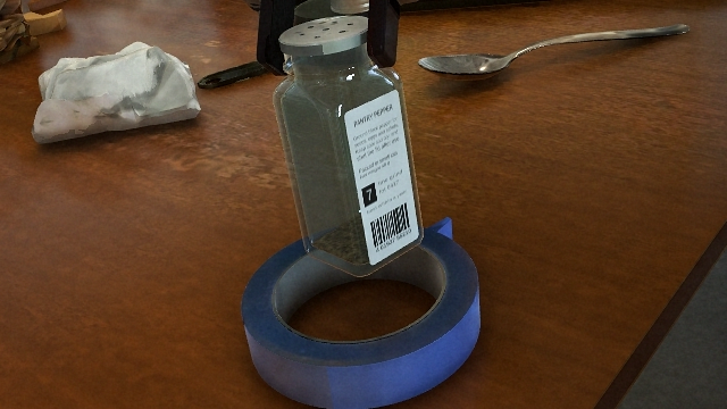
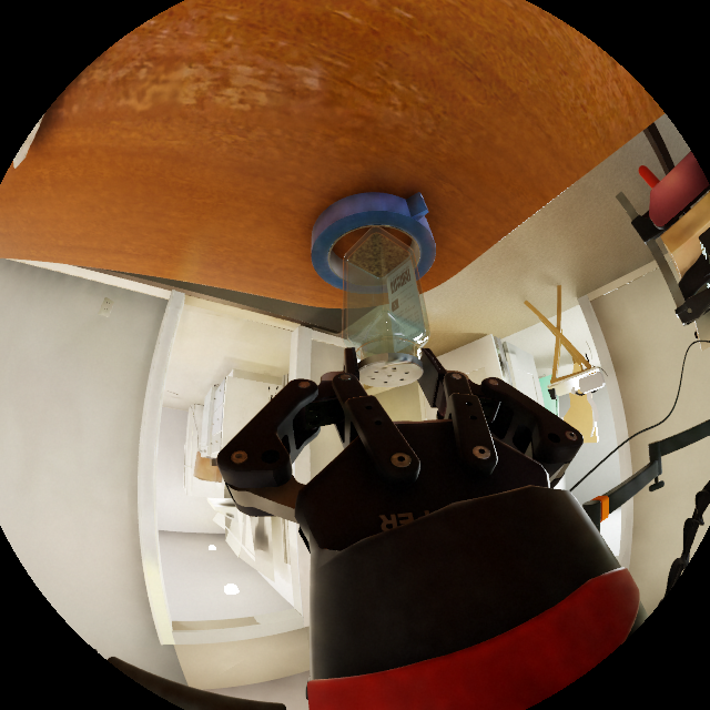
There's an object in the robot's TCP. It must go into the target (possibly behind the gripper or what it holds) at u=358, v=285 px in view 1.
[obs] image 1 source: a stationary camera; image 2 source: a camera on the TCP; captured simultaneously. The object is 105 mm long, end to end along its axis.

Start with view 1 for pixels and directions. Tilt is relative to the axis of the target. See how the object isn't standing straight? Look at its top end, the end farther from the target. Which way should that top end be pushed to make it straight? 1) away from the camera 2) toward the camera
2
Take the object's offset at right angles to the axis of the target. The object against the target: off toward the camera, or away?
away
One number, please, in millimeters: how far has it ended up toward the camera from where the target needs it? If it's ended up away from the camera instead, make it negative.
-16.5 mm
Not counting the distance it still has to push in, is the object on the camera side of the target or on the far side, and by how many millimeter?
On the far side, 16.5 mm.
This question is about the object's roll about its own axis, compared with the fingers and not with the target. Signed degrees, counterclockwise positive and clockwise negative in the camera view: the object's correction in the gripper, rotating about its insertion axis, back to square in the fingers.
33°
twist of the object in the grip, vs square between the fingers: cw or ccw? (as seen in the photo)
cw
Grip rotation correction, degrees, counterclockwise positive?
+33°
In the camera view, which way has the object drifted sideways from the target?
To the right
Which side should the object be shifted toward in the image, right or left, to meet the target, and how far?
Left, 6.1 mm
